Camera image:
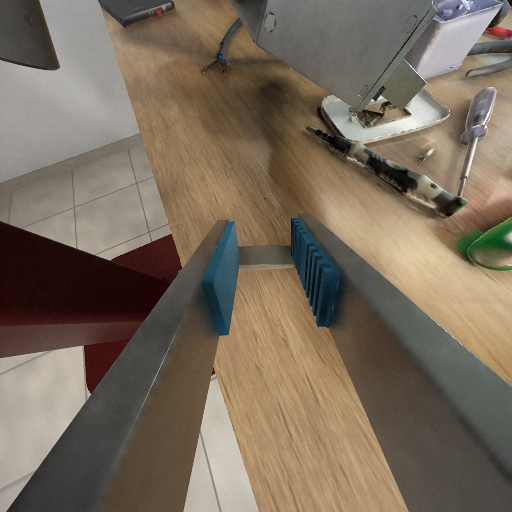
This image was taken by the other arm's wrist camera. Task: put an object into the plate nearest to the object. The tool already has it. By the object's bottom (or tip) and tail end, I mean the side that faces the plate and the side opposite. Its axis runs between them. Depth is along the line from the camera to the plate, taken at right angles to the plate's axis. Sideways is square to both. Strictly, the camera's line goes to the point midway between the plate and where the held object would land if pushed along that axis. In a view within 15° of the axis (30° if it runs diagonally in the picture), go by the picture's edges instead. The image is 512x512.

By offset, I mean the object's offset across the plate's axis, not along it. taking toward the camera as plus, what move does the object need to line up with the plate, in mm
-16.8 mm
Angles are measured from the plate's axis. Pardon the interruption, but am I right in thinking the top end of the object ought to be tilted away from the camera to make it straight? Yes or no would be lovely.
Yes
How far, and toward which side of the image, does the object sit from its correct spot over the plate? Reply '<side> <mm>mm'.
right 8.4mm
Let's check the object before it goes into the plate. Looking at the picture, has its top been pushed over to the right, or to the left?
Left
